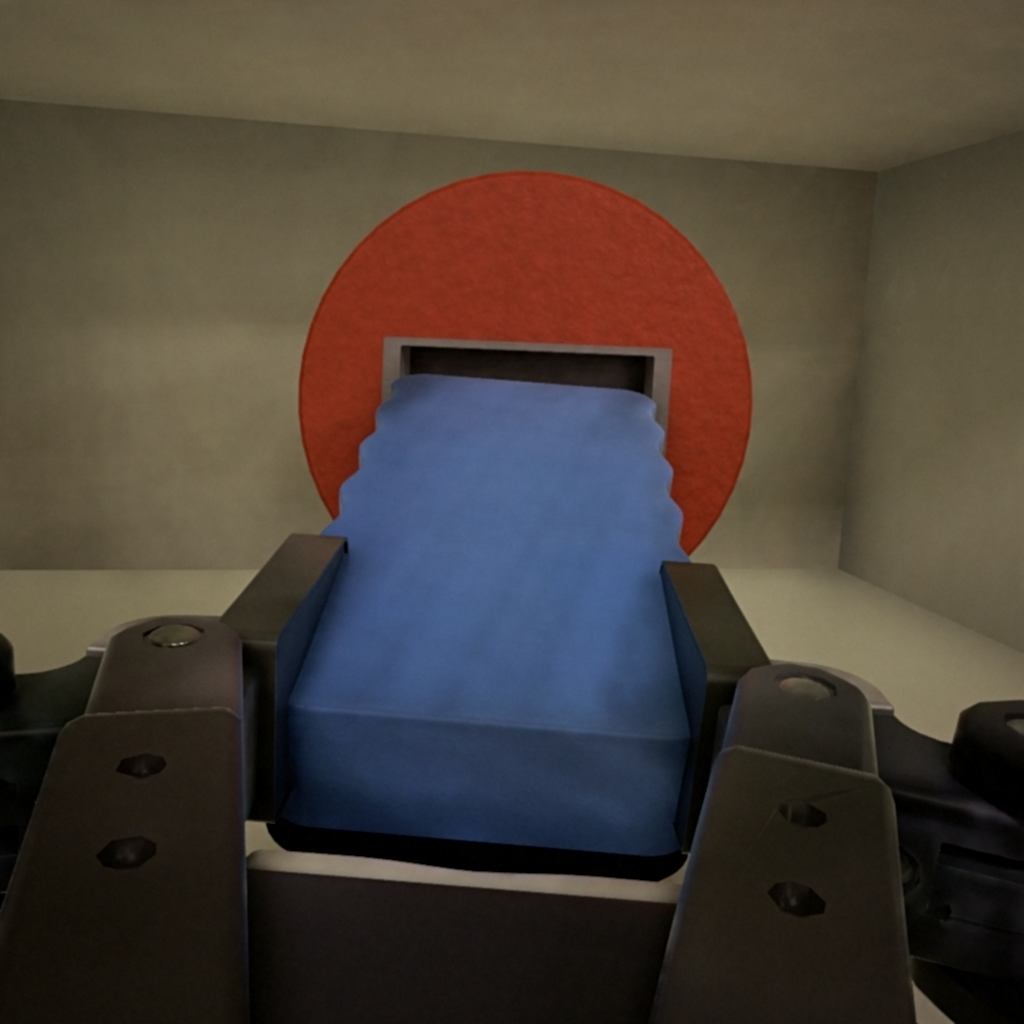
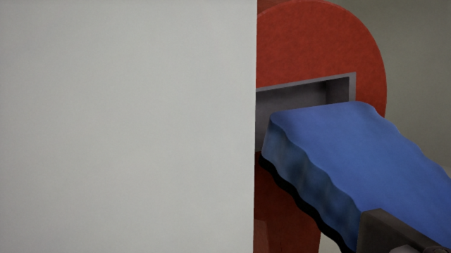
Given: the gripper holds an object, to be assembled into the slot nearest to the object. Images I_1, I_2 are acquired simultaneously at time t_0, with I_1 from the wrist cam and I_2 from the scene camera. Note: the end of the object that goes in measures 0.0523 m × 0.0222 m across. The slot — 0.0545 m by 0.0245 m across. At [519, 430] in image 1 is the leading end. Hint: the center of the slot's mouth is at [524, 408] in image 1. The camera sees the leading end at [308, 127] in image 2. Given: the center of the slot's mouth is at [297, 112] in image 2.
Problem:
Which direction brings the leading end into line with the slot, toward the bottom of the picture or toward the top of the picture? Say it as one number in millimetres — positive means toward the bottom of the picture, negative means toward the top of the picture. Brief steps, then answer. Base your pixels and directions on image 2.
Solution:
Leading end at [308, 127], slot at [297, 112]
Gap along the axis ≈ 9.0 mm
Pushed straight in, it lands at [295, 122]
Its miss has a component of 9.5 px toward the bottom of the picture
Scale that way ≈ 2.35 px/mm
Offset = 9.5 / 2.35 = 4.0 mm
=> -4.0

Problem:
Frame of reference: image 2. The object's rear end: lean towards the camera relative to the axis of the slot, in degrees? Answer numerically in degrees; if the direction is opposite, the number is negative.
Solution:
-7

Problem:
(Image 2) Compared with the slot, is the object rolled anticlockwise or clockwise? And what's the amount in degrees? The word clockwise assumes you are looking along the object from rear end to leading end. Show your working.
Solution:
Across its leading end, its midline runs from [302, 149] to [313, 105]
Matched to the slot, that would run from [303, 149] to [313, 105]
So it's rolled about 2° clockwise
=> clockwise, 2 degrees
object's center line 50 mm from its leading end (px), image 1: [505, 550]
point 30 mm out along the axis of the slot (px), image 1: [522, 418]
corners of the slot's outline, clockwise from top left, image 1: [399, 344], [654, 355], [647, 470], [396, 458]
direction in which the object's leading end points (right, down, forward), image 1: [0.05, -0.46, 0.89]
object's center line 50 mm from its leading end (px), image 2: [376, 193]
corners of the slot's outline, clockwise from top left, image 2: [243, 94], [349, 76], [348, 130], [243, 150]
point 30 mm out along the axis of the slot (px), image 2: [339, 129]
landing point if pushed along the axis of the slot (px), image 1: [519, 427]
